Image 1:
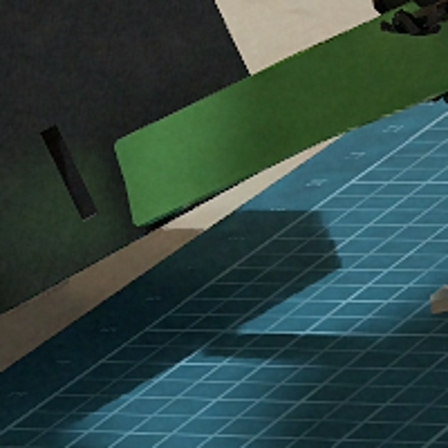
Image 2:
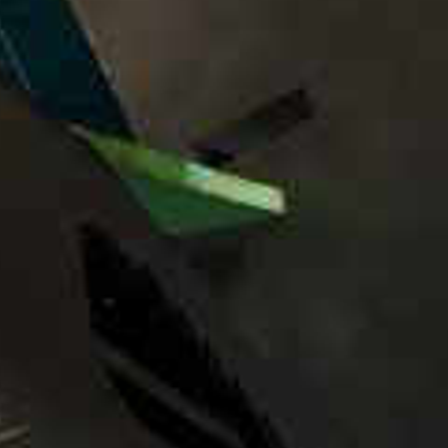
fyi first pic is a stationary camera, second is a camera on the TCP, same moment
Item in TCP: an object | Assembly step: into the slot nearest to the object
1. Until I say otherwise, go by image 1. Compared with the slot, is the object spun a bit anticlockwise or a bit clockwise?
clockwise

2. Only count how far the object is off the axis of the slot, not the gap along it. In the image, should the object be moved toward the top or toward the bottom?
Top

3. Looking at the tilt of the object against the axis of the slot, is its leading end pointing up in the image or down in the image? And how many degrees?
1 deg down

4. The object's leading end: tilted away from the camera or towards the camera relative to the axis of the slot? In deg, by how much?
1 deg away

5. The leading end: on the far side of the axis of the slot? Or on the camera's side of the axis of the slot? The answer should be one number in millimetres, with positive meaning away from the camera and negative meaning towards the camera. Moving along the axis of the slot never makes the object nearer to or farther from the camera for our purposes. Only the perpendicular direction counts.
+5.9

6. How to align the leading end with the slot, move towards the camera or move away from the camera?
Towards

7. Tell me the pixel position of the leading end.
(128, 184)

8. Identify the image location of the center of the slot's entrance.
(69, 172)

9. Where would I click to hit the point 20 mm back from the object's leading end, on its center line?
(256, 125)

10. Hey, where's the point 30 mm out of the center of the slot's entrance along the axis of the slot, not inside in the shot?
(266, 85)

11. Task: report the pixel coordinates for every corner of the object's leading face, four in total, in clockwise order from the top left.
(110, 143), (122, 142), (146, 225), (134, 227)

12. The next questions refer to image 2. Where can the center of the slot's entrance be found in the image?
(253, 129)

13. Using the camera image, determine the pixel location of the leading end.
(231, 214)

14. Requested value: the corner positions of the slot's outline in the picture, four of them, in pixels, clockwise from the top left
(191, 143), (303, 84), (317, 115), (204, 173)

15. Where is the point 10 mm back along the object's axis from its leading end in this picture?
(178, 201)

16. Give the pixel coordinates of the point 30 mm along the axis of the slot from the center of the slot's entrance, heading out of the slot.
(75, 71)

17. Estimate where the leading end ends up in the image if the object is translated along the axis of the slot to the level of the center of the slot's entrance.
(238, 216)

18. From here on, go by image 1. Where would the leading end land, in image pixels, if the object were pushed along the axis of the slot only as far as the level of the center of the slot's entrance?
(118, 189)

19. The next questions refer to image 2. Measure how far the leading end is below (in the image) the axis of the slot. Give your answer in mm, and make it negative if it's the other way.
+6.9
